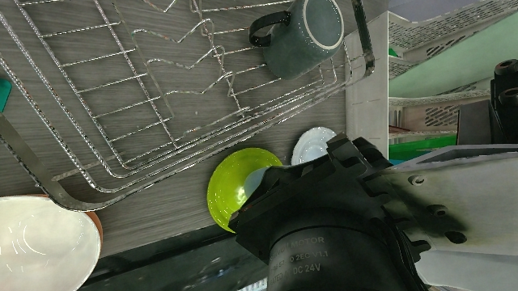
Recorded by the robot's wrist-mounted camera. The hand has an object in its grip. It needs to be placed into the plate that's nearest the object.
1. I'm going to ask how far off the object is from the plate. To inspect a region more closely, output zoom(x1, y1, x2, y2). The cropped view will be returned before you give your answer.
zoom(150, 100, 320, 270)
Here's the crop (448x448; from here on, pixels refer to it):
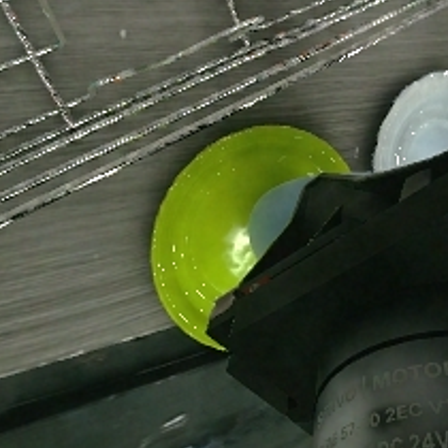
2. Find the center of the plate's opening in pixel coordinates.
(269, 239)
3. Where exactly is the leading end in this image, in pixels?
(284, 225)
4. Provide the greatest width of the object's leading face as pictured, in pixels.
82
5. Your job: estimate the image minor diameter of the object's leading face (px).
71
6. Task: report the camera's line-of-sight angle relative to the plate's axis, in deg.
28.6
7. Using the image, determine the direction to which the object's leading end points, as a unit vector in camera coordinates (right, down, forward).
[-0.43, 0.07, 0.90]
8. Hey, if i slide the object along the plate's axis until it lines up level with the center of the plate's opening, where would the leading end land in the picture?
(280, 223)
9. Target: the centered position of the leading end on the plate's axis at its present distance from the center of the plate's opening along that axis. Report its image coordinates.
(273, 242)
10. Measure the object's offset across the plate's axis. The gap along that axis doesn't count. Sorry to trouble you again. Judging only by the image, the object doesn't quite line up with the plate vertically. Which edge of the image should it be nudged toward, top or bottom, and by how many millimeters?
Bottom, 9.8 mm
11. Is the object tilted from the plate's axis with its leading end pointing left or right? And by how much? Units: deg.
1.3° left
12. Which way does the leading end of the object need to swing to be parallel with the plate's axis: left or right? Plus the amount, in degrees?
1.3° right
